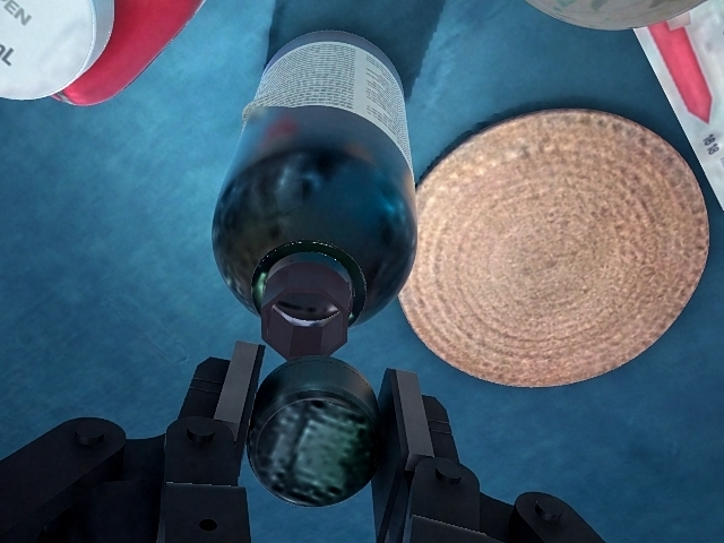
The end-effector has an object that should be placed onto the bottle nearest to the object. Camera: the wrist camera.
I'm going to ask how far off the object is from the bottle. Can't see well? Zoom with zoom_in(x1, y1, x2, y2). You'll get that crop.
zoom_in(120, 170, 470, 520)
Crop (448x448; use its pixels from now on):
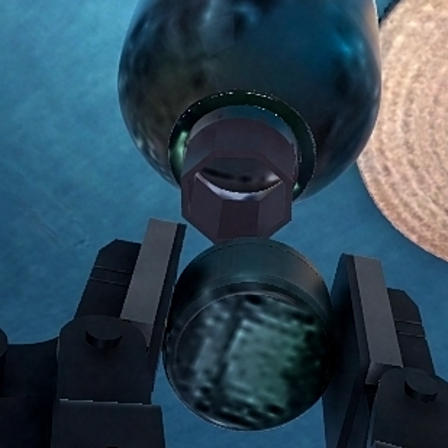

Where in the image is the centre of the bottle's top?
(237,199)

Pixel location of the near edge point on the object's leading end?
(258,236)

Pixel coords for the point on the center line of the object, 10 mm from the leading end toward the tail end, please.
(249,336)

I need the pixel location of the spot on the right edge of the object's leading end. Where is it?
(330,317)

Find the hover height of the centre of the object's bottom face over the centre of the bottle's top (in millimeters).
27.6

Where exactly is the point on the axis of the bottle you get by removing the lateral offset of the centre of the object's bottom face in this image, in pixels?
(226,283)

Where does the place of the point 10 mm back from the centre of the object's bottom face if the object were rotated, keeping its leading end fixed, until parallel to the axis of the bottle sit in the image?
(247,347)

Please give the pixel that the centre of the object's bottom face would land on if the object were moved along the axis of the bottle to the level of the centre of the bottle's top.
(258,225)

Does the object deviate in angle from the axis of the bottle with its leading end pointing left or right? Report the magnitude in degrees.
1 degree left

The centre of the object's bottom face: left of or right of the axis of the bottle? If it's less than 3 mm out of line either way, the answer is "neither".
Right

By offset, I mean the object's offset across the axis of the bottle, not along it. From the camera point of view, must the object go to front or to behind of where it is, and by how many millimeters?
To front, 5.7 mm

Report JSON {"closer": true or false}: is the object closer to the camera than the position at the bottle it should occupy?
{"closer": false}

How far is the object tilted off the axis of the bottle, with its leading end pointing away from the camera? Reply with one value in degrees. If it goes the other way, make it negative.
13
